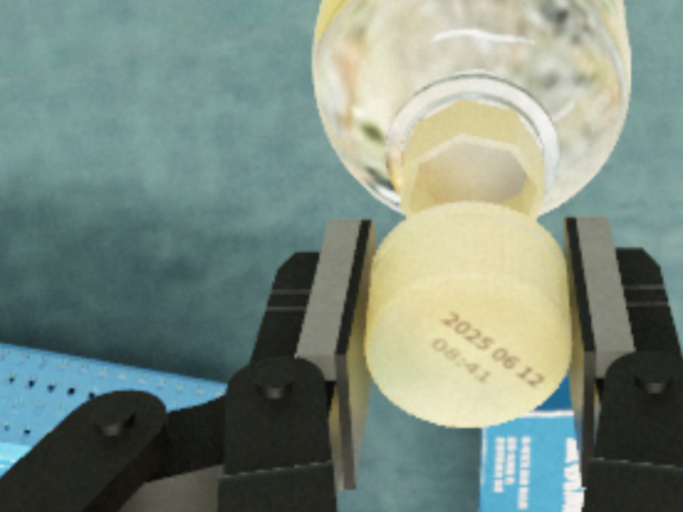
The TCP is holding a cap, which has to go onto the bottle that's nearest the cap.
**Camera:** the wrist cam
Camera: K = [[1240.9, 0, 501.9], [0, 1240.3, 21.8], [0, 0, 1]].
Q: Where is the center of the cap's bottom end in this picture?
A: (469, 280)
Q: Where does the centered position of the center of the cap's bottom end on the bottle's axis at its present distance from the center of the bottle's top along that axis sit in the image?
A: (472, 278)
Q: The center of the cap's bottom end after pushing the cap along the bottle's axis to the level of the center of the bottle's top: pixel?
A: (469, 199)
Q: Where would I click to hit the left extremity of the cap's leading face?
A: (370, 280)
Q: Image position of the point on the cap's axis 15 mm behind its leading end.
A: (468, 349)
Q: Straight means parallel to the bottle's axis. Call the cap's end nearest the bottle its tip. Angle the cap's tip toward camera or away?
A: away
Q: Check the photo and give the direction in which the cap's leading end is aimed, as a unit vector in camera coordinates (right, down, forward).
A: [-0.02, -0.48, 0.88]
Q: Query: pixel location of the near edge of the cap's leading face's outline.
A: (469, 200)
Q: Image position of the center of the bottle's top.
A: (472, 198)
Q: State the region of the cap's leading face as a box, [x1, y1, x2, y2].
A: [370, 200, 568, 353]
